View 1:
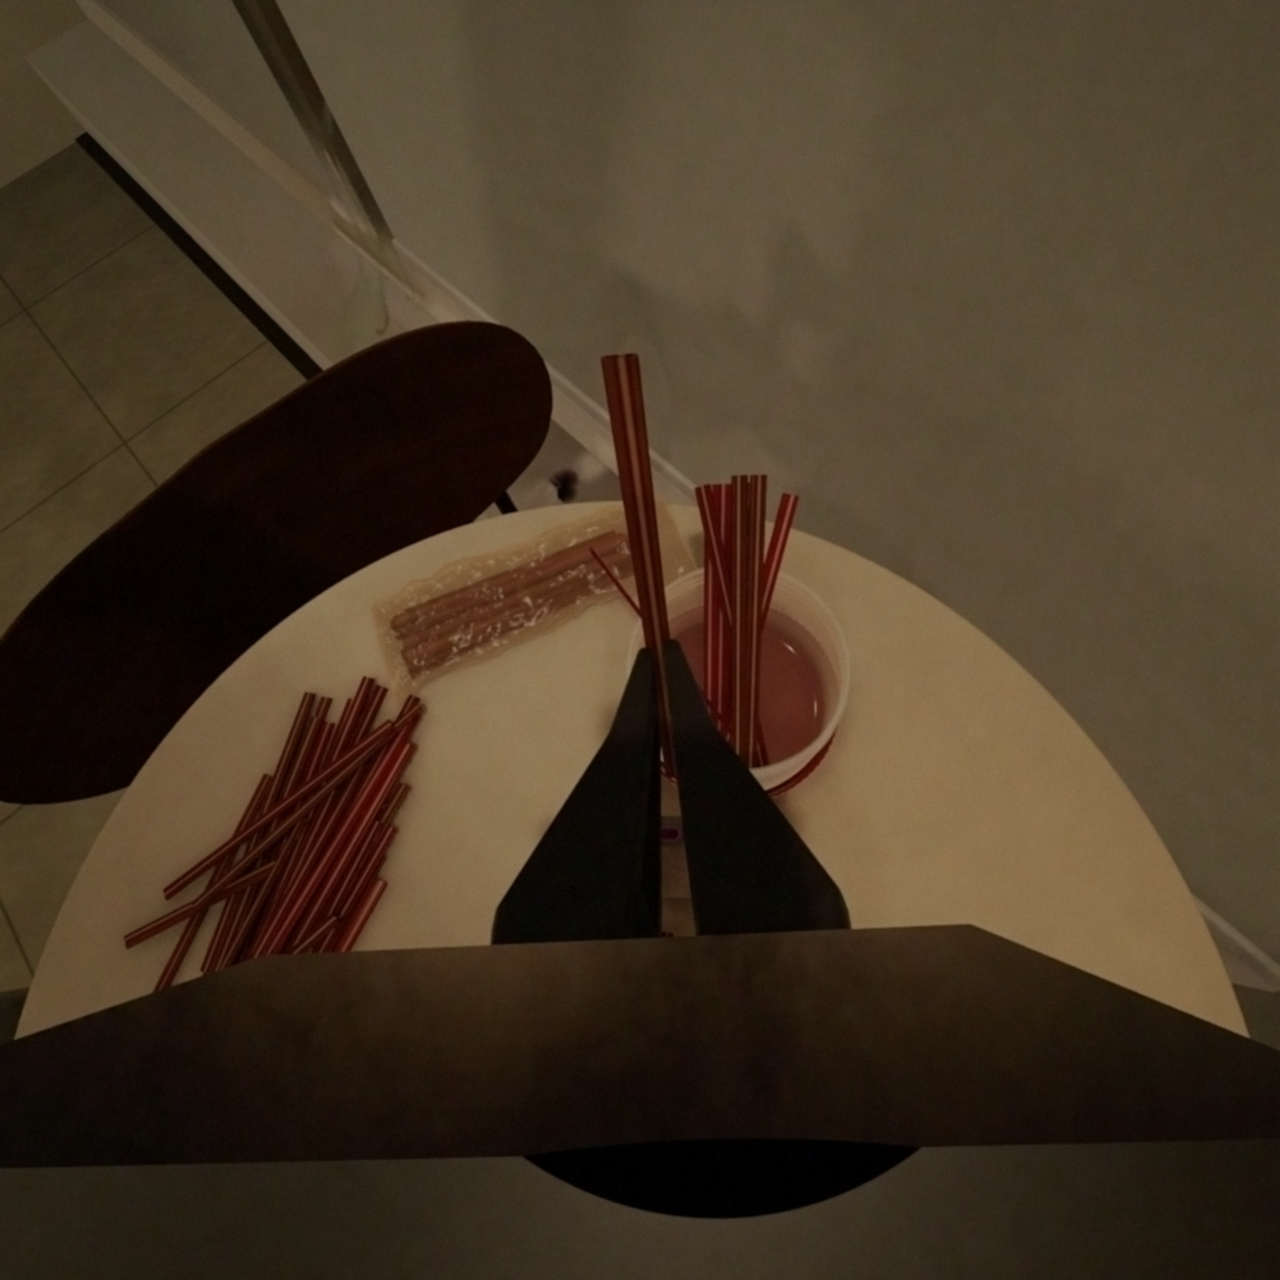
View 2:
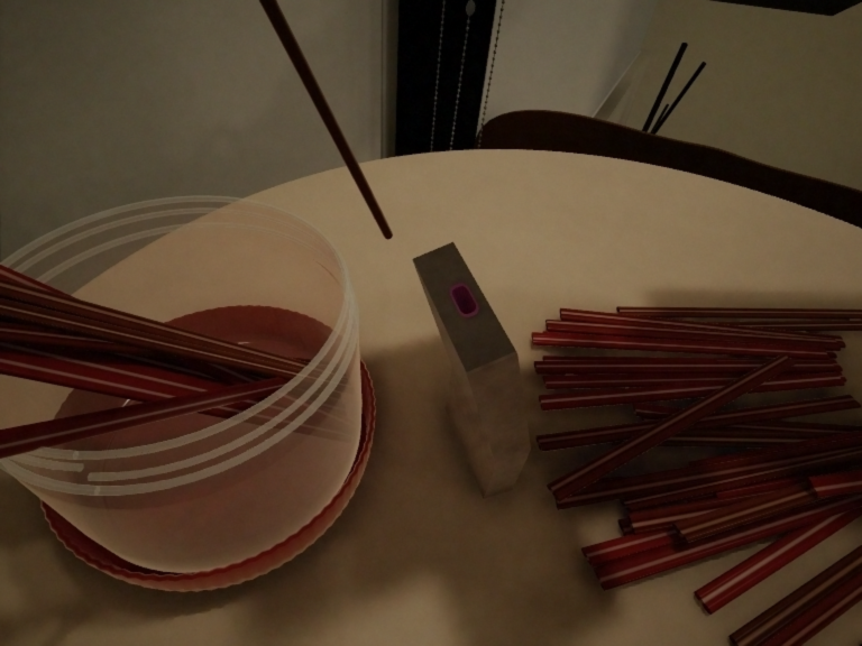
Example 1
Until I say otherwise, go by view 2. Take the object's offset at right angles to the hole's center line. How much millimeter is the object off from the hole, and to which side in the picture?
10.1 mm to the left
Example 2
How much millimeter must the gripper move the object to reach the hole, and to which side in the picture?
10.1 mm to the right
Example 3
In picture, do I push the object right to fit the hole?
Yes
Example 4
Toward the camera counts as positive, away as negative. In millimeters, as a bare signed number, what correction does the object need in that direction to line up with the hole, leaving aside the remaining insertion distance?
3.9
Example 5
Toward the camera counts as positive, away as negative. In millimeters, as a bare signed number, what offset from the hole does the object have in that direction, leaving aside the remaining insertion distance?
-3.9
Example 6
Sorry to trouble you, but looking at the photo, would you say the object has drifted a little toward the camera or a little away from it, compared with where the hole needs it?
away
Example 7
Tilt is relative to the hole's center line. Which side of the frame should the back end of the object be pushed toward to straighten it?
Right
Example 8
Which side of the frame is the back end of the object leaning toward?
Left
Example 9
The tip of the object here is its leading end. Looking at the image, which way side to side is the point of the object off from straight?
Right
